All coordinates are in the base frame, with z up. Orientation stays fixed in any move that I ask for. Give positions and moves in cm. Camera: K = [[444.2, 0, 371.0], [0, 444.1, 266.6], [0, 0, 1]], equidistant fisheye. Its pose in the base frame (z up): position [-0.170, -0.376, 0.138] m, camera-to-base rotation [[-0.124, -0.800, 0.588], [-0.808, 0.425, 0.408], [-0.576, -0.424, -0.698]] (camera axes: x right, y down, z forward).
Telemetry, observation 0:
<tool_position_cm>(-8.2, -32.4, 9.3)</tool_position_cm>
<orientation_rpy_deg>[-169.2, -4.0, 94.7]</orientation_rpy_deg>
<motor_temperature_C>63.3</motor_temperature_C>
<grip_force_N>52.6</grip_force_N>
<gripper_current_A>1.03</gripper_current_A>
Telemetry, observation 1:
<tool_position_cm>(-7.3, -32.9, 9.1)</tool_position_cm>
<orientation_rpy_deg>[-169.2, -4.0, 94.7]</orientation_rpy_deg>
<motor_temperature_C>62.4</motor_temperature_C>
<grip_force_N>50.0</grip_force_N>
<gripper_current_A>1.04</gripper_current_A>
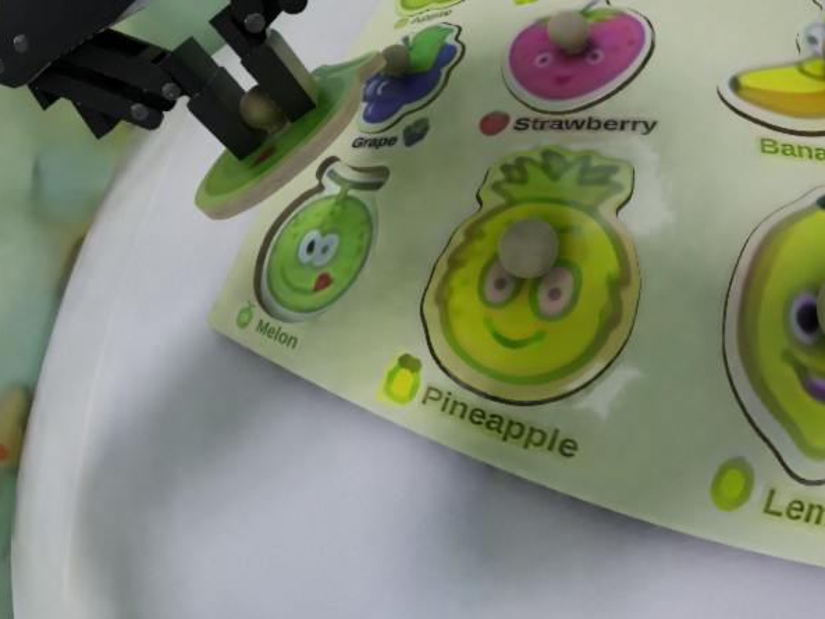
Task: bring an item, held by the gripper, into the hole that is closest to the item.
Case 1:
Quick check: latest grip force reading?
50.0 N
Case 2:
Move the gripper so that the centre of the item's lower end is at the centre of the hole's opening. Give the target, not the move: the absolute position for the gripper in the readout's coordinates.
(-7.3, -30.8, 5.6)
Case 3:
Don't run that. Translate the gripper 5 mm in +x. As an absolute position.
(-6.8, -32.9, 9.1)
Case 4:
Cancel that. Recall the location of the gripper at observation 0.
(-8.2, -32.4, 9.3)
